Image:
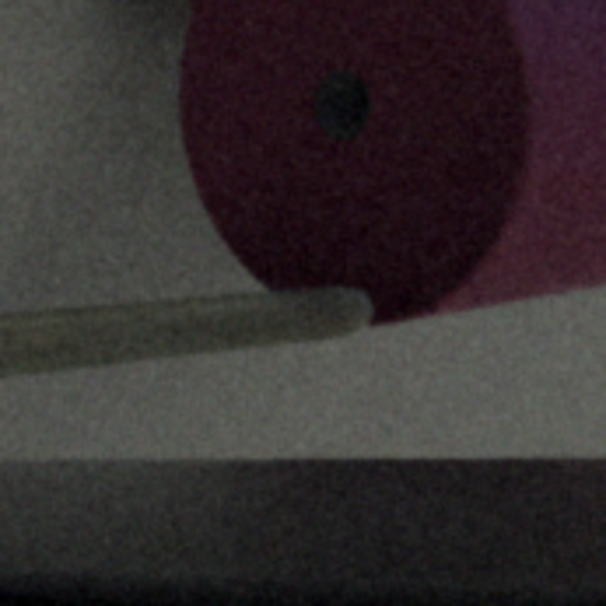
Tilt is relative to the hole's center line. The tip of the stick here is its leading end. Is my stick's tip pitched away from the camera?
Yes.
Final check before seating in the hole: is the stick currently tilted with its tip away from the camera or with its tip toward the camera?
It is tilted with its tip 4.7° away from the camera.
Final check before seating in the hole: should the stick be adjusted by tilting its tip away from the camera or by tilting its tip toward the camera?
It should be adjusted by tilting its tip 4.7° toward the camera.
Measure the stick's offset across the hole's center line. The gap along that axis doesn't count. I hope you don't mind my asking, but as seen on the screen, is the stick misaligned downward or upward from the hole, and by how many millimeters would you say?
Downward, 19 mm
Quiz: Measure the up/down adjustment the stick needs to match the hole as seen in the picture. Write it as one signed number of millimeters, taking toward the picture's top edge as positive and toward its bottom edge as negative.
+19 mm
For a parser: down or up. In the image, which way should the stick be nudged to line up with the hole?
up
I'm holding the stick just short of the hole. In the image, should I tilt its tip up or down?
Up
